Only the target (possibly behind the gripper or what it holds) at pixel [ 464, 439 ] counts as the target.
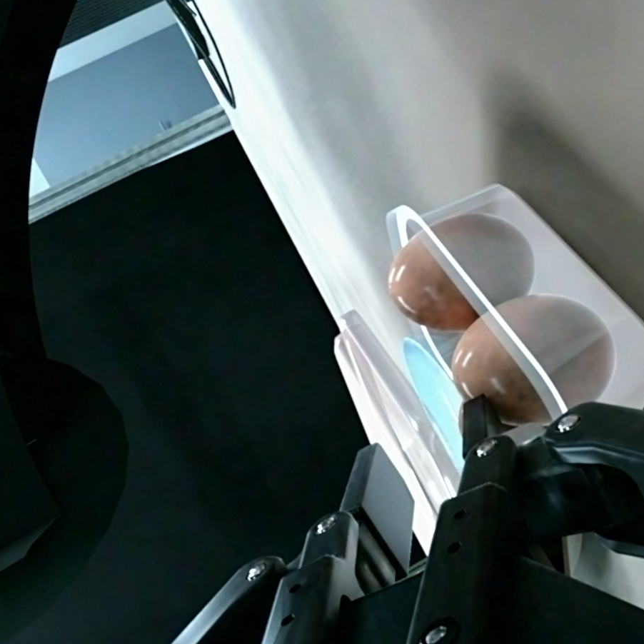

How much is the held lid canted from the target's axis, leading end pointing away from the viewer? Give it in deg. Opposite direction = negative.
3

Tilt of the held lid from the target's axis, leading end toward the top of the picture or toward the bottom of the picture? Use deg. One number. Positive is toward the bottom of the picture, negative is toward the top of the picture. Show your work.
Leading end at x=426, y=462
10 mm back along its center line: x=401, y=474
If it were straight, that would be at x=401, y=476
The difference has a component of 1.6 px toward the top of the picture
At about 2.86 px/mm, that's 1.6 / 2.86 = 0.6 mm
Its rear end leans asin(0.6 / 10) = 3° that way, so its leading end points toward the bottom of the picture
=> 3
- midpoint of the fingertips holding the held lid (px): x=438, y=452
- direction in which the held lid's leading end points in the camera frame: [0.90, -0.41, 0.13]
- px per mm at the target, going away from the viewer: 0.4
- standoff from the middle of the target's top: 16.4 mm
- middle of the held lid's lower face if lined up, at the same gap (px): x=425, y=461
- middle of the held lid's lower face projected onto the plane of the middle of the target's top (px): x=464, y=440
